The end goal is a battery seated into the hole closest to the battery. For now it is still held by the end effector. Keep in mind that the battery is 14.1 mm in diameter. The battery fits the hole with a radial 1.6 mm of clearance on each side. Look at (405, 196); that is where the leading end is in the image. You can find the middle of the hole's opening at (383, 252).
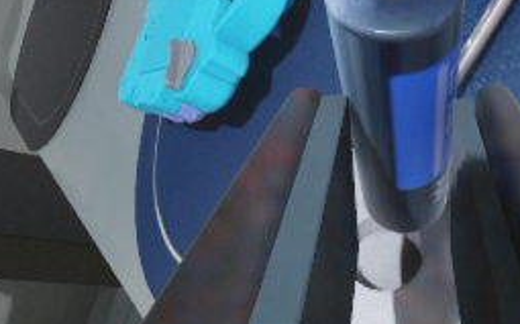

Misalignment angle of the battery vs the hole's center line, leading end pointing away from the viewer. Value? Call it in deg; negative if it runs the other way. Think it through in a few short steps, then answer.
If it were straight, the battery would be seen about 22° from end-on
It's seen about 26° from end-on
Its back end leans 26 - 22 = 4° away from the viewer, so its leading end points toward the viewer
So: -4
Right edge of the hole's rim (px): (422, 247)
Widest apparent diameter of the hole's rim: 79 px
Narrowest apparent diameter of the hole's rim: 75 px
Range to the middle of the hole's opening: 13.7 cm
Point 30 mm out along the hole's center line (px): (374, 203)
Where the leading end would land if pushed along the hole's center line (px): (408, 251)
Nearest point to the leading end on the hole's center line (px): (372, 196)
